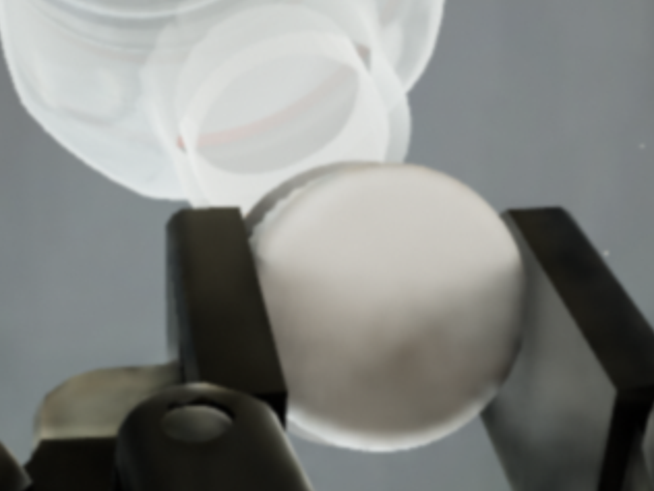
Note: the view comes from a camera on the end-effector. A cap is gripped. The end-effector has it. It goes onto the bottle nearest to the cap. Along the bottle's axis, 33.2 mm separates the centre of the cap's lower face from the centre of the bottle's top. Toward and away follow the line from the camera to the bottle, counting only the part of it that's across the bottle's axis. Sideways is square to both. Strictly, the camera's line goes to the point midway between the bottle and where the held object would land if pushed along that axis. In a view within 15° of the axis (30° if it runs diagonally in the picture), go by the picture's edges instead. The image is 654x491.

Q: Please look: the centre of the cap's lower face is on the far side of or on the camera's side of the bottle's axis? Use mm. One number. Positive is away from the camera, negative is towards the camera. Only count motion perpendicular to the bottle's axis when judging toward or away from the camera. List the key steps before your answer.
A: Leading end at (352, 305), bottle at (291, 147)
Gap along the axis ≈ 33.2 mm
Pushed straight on, it lands at (285, 145)
Its miss has a component of 4.3 px towards the camera
Scale that way ≈ 7.87 px/mm
Offset = 4.3 / 7.87 = 0.5 mm
So: -0.5

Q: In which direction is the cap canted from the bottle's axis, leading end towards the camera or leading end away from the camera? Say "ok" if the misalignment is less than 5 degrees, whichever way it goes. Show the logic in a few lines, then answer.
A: Leading end at (352, 305)
10 mm back along its center line: (373, 307)
If it were straight, that would be at (377, 362)
The difference has a component of 43.0 px towards the camera
At about 8.78 px/mm, that's 43.0 / 8.78 = 4.9 mm
Its back end leans asin(4.9 / 10) = 29° that way, so its leading end points away from the camera
So: Away
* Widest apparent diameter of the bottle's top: 202 px
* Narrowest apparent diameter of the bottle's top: 172 px
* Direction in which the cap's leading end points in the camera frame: [-0.02, -0.14, 0.99]
